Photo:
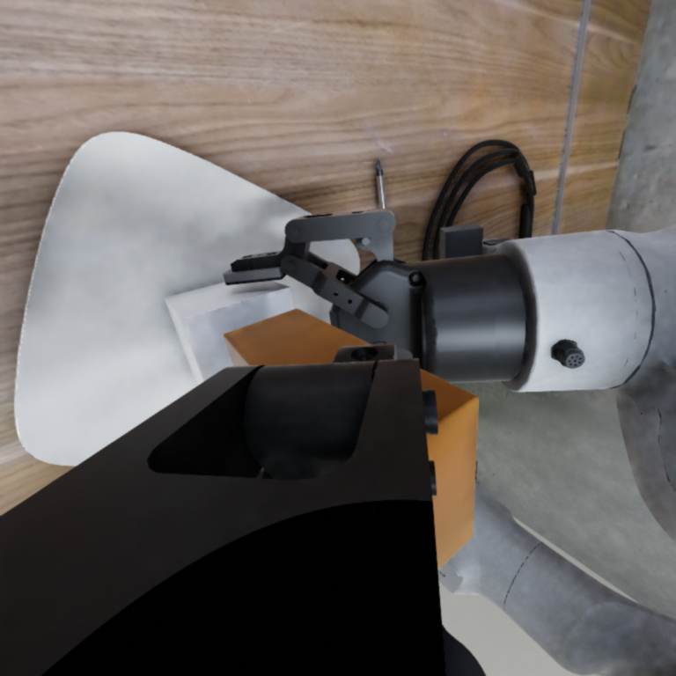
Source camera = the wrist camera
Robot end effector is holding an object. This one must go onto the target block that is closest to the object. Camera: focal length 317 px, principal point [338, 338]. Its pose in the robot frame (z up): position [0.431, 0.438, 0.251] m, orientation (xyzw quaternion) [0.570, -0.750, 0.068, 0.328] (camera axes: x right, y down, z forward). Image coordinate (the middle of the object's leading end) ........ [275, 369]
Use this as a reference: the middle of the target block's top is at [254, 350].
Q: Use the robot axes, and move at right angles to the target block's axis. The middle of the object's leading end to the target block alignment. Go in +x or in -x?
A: -x

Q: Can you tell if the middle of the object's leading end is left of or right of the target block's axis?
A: Left

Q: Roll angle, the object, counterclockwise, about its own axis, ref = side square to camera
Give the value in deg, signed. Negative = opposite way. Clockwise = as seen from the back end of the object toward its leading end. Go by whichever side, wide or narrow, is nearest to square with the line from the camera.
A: -26

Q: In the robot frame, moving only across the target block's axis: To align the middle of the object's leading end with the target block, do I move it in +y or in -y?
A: -y

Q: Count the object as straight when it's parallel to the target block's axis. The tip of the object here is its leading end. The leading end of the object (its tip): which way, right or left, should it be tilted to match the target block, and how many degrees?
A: Left, 2°

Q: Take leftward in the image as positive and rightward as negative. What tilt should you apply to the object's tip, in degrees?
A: 2°

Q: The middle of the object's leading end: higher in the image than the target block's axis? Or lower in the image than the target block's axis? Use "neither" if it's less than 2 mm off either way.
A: Higher

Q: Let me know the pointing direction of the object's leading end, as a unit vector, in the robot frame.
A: [0.00, -0.04, -1.00]

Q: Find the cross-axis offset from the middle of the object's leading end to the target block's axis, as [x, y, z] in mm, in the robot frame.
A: [-5.4, -3.5, 0.0]

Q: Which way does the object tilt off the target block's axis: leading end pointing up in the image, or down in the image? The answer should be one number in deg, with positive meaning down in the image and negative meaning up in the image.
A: 0
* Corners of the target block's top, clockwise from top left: [180, 319], [291, 285], [309, 374], [216, 417]
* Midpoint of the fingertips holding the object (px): [383, 445]
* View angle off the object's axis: 32°
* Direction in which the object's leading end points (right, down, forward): [-0.54, -0.29, 0.79]
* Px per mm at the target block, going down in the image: 1.5
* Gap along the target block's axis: 41.6 mm
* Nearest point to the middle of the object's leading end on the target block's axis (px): [284, 375]
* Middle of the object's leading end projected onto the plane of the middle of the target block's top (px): [246, 345]
